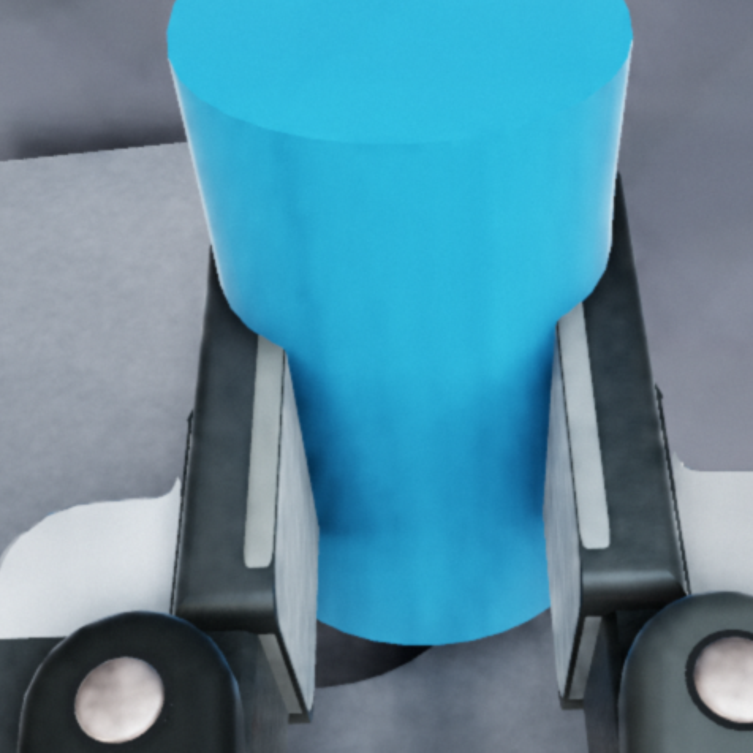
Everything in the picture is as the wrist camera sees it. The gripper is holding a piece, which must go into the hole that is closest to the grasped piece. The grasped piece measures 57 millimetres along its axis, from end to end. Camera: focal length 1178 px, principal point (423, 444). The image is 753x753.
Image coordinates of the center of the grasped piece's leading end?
(429, 536)
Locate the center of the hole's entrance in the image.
(321, 579)
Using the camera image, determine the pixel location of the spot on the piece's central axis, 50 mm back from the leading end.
(425, 119)
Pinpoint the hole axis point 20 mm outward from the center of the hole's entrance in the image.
(299, 484)
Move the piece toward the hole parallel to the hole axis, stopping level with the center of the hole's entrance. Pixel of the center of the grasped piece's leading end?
(432, 589)
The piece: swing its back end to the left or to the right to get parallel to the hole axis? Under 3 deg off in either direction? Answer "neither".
neither
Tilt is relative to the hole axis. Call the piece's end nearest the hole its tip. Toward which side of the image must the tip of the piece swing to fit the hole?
Right
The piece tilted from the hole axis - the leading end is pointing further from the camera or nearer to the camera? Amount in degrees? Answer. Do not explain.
nearer, 4 deg
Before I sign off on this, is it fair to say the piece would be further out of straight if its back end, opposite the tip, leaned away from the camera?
Yes
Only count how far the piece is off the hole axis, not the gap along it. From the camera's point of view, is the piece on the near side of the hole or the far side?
The near side.
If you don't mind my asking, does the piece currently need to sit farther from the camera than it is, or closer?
farther
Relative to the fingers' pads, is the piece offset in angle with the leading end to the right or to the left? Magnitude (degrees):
left, 1 deg
